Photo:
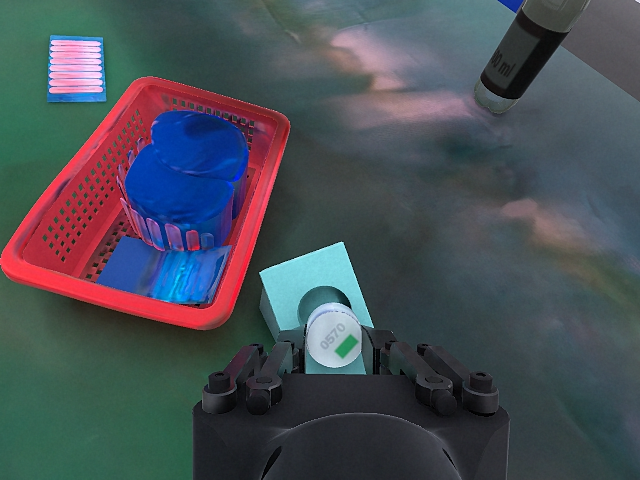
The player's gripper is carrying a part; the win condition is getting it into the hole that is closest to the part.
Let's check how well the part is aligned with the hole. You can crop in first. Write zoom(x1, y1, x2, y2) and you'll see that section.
zoom(260, 230, 420, 390)
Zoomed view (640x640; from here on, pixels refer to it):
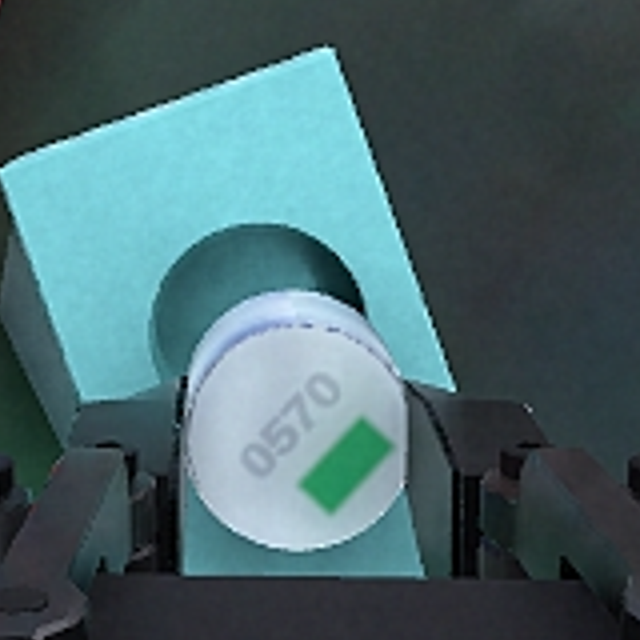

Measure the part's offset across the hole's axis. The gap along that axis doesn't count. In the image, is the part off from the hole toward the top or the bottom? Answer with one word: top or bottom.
bottom

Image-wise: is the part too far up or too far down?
Too far down
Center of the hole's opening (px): [259, 332]
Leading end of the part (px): [291, 396]
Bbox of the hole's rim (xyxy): [149, 223, 369, 442]
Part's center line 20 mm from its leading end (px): [297, 433]
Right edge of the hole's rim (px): [369, 333]
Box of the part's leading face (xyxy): [184, 289, 399, 503]
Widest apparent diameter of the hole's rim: 221 px
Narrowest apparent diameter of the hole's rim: 219 px
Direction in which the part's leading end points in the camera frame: [0.00, -0.02, 1.00]
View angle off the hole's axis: 11.3°
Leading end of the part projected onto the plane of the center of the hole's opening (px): [290, 379]
